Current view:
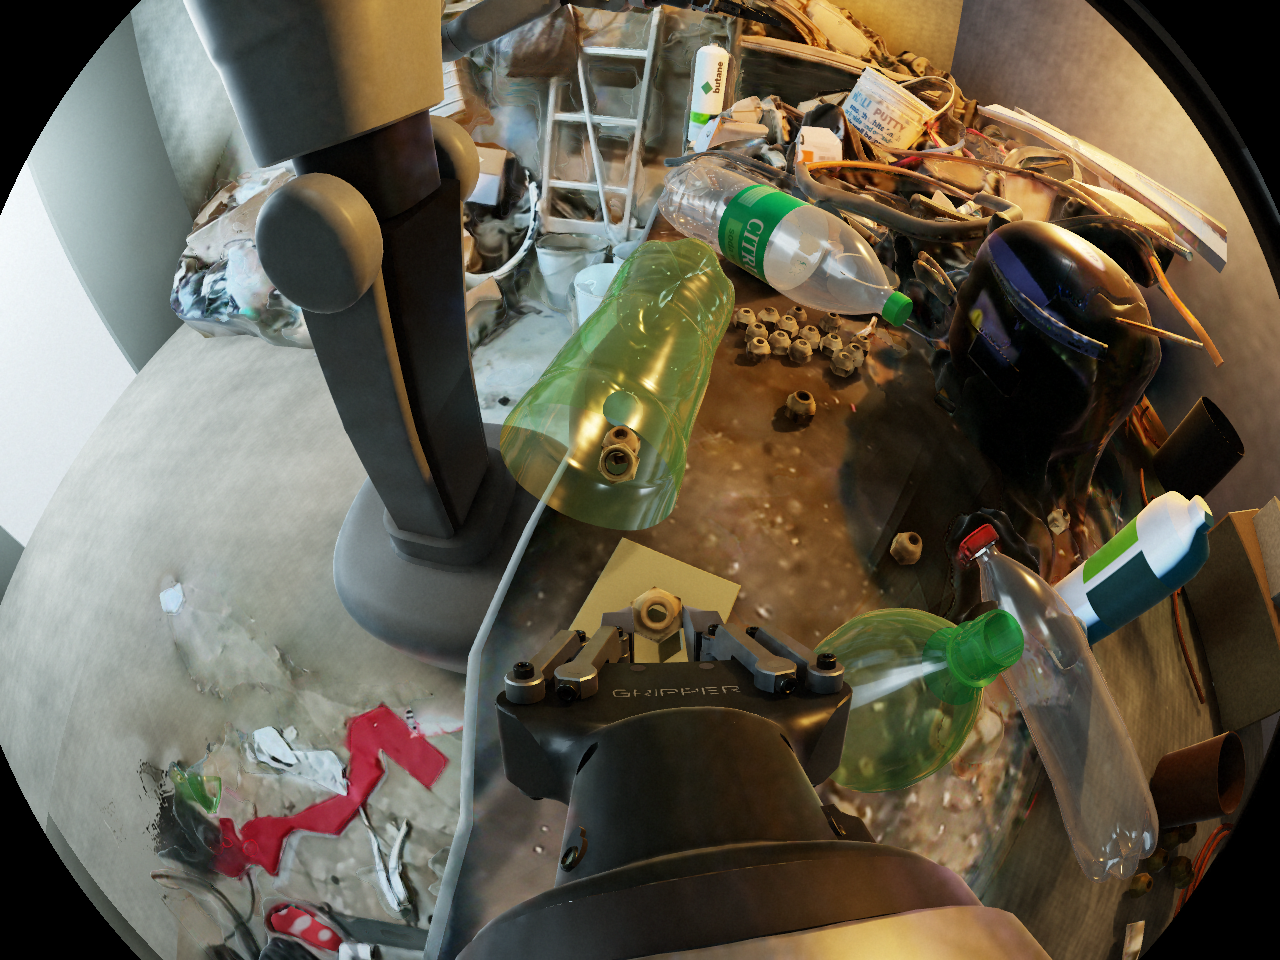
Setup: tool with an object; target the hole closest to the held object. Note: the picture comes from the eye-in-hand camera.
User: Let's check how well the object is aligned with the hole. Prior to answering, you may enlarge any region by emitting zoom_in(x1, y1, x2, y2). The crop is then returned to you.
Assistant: zoom_in(590, 580, 730, 720)
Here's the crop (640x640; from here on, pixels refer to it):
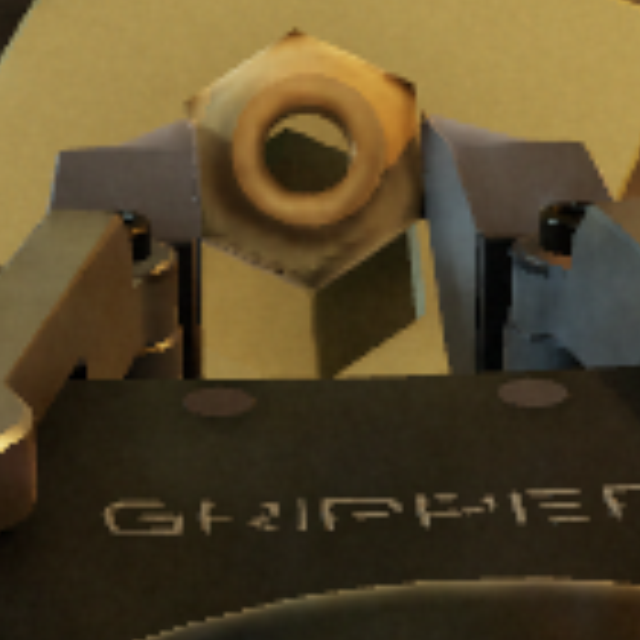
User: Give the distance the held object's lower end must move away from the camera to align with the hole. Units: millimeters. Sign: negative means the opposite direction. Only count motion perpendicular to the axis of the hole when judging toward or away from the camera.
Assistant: -2
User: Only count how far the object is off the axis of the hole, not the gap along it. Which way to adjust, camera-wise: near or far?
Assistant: Near.
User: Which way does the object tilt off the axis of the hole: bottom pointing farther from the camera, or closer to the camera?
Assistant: farther
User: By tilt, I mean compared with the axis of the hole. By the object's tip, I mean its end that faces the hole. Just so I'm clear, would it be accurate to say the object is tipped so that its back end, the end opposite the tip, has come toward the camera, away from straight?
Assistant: Yes
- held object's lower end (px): (301, 169)
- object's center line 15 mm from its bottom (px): (307, 153)
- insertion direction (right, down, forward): [0.00, 0.60, 0.80]
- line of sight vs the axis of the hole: 18 degrees
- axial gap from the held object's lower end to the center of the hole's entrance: 24 mm
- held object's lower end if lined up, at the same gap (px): (304, 190)
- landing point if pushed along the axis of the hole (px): (295, 238)
